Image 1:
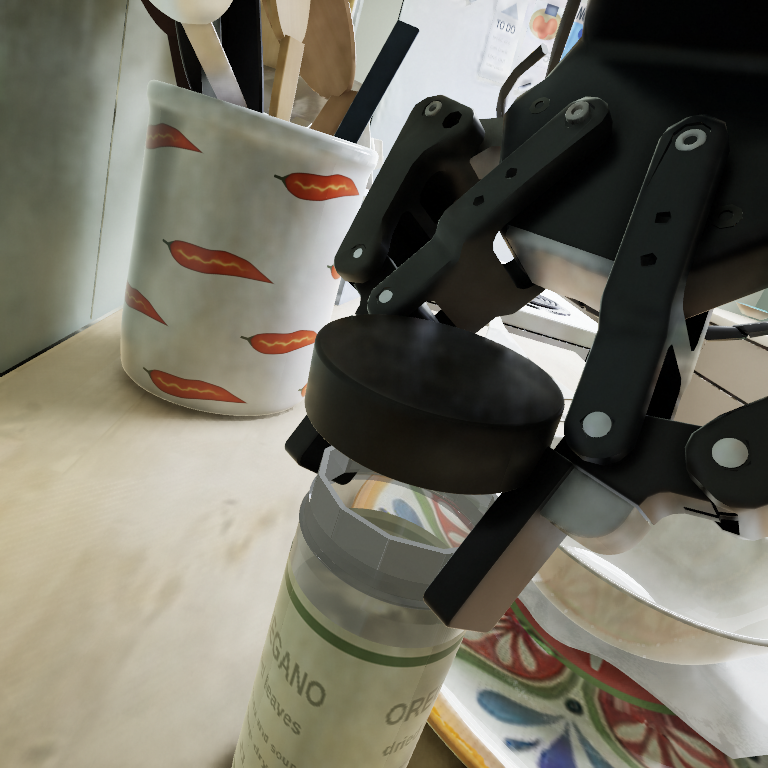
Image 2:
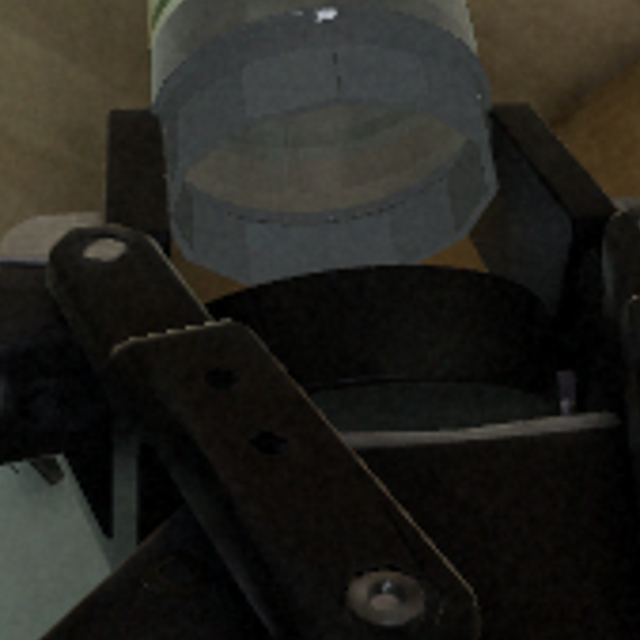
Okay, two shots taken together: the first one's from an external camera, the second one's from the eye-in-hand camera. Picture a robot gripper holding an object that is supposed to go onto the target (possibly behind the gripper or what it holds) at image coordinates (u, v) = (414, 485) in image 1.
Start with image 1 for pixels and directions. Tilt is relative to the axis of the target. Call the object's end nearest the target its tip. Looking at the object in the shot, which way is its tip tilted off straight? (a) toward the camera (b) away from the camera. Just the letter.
b

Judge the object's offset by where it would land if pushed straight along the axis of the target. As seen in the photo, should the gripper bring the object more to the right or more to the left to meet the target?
It should bring it more to the right.

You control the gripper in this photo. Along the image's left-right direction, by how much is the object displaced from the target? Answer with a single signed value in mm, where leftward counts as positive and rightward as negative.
+2.8 mm

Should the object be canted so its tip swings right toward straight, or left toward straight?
Left

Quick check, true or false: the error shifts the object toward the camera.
True

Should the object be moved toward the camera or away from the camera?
away from the camera
